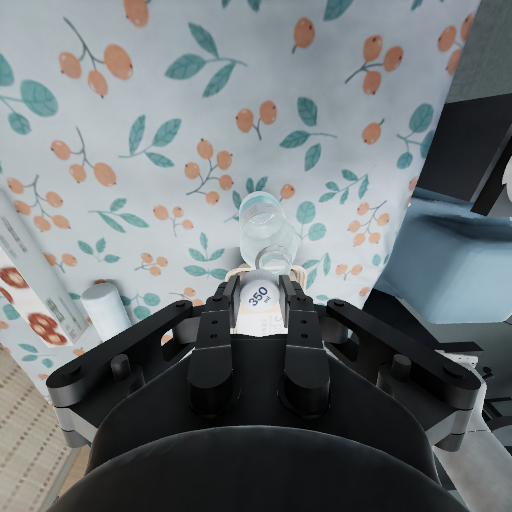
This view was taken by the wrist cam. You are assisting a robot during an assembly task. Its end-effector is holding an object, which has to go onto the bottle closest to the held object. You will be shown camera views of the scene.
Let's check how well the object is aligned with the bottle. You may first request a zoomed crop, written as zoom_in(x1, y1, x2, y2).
zoom_in(190, 220, 300, 330)
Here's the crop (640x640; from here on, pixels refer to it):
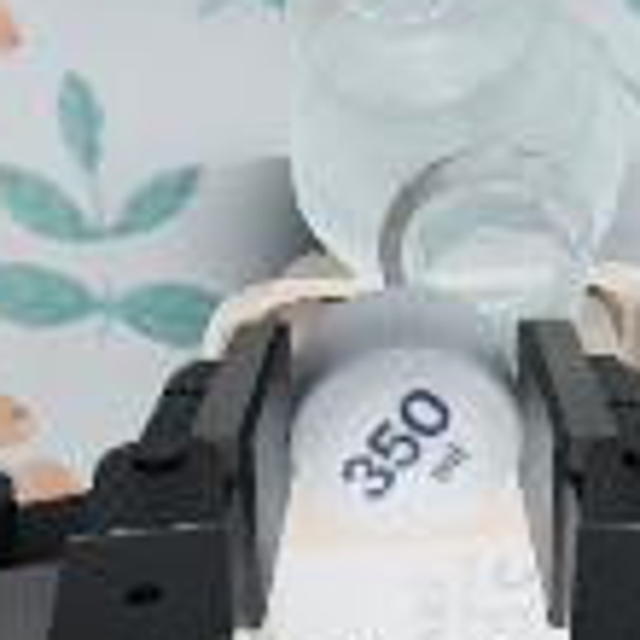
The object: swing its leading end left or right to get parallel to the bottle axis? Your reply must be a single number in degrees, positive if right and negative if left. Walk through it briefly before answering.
Leading end at (401, 377)
10 mm back along its center line: (405, 424)
If it were straight, that would be at (407, 426)
The difference has a component of 2.2 px left
At about 7.86 px/mm, that's 2.2 / 7.86 = 0.3 mm
Its rear end leans asin(0.3 / 10) = 2° that way, so its leading end points right
So: -2
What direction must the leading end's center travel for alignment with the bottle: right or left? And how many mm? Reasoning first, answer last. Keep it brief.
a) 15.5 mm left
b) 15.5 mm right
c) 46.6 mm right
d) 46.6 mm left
Leading end at (401, 377), bottle at (501, 301)
Gap along the axis ≈ 8.2 mm
Pushed straight on, it lands at (396, 341)
Its miss has a component of 111.6 px left
Scale that way ≈ 7.18 px/mm
Offset = 111.6 / 7.18 = 15.5 mm
So: b
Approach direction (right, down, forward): [-0.07, -0.50, 0.87]
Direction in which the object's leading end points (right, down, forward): [-0.04, -0.48, 0.88]
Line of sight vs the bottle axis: 35°
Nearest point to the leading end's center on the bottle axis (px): (511, 336)
